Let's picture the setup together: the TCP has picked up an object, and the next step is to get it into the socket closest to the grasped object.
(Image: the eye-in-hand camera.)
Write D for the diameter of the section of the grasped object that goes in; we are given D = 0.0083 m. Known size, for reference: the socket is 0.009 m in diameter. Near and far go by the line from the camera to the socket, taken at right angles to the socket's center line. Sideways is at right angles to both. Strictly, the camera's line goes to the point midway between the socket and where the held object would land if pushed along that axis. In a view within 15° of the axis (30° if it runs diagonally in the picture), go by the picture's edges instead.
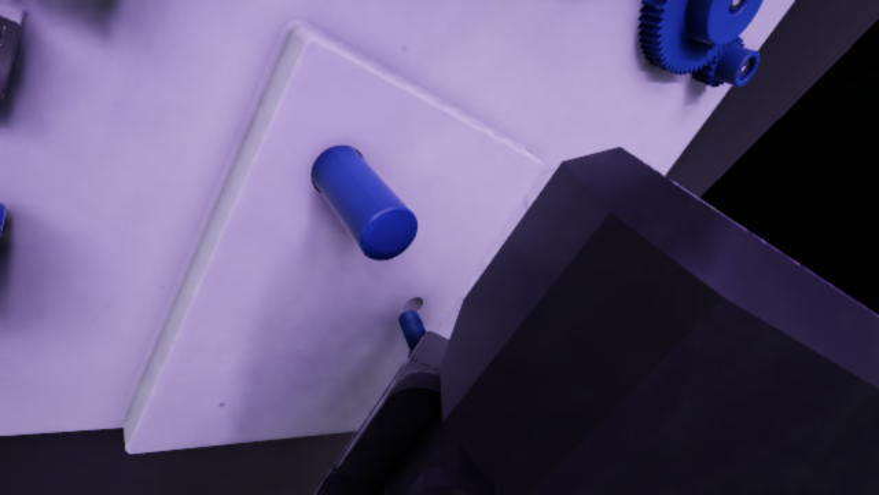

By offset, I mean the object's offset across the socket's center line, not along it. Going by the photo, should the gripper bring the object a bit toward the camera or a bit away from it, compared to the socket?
A bit away from the camera, 5 mm.
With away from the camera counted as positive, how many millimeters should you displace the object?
5 mm
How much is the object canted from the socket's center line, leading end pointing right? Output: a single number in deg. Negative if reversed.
8
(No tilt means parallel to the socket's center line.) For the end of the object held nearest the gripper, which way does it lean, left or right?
left
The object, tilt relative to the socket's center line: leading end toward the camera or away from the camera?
away
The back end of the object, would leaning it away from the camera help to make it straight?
Yes
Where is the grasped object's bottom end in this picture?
(408, 317)
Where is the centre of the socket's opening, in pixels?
(413, 306)
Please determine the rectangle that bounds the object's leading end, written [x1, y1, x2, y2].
[398, 309, 418, 325]
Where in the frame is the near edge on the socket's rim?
(409, 300)
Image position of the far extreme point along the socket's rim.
(417, 311)
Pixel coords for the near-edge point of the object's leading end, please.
(404, 311)
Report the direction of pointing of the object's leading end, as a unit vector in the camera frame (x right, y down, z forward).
[-0.34, -0.54, 0.77]
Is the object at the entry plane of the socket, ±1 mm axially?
no
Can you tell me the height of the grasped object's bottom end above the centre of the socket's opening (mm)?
7
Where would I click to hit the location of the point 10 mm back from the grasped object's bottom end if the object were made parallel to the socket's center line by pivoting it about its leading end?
(420, 334)
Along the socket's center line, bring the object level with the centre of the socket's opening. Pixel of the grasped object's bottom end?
(400, 306)
